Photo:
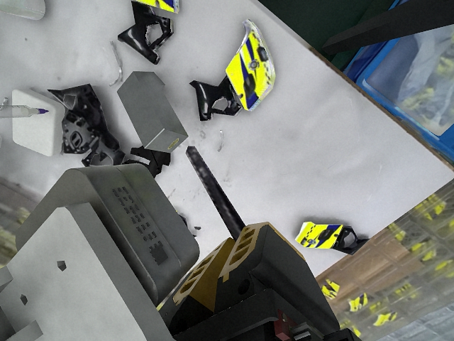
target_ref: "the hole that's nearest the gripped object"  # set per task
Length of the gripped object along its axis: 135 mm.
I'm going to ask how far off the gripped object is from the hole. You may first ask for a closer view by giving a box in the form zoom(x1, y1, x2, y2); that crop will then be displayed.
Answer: zoom(140, 120, 240, 220)
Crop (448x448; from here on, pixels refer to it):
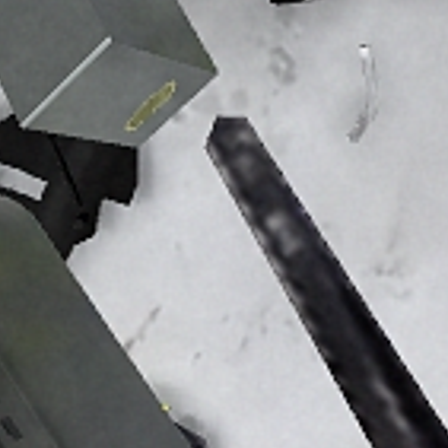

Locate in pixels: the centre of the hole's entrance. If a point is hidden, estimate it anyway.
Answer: [150, 106]

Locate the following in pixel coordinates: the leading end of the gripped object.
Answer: [215, 118]

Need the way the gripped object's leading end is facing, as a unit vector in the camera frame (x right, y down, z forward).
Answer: [-0.52, -0.81, 0.28]

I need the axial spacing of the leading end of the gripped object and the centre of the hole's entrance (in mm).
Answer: 10

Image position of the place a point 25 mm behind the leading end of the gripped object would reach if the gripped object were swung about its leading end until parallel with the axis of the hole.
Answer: [275, 225]

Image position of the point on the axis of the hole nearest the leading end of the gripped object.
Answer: [172, 146]

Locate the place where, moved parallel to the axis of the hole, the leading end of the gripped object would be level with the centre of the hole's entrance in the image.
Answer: [192, 78]

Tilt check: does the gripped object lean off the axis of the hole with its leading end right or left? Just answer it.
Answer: left

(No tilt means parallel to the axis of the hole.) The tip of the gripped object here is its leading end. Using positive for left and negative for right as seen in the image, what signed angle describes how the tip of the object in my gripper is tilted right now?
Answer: 1.7°

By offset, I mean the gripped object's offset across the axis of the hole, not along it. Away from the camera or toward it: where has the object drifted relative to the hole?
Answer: Toward it
